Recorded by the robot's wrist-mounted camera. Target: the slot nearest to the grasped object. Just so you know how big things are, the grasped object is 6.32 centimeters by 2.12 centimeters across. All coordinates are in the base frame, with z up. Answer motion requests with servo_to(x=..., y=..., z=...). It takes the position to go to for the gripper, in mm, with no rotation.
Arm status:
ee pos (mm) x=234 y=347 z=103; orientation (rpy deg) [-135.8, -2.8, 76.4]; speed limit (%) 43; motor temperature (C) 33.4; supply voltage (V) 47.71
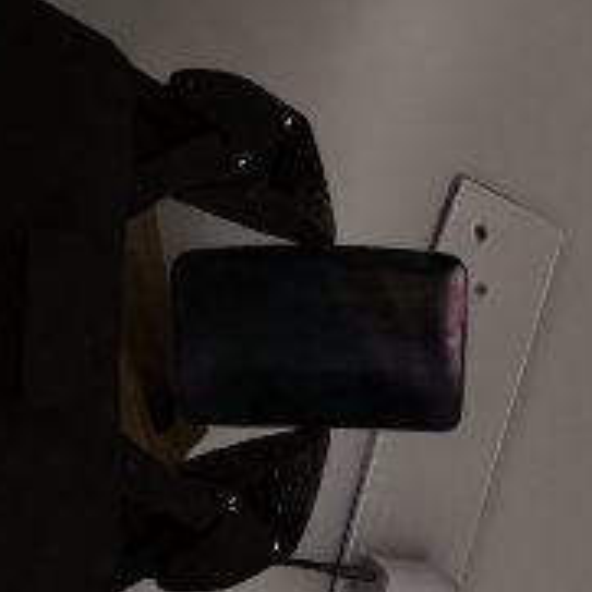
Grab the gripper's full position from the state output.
x=234 y=347 z=103
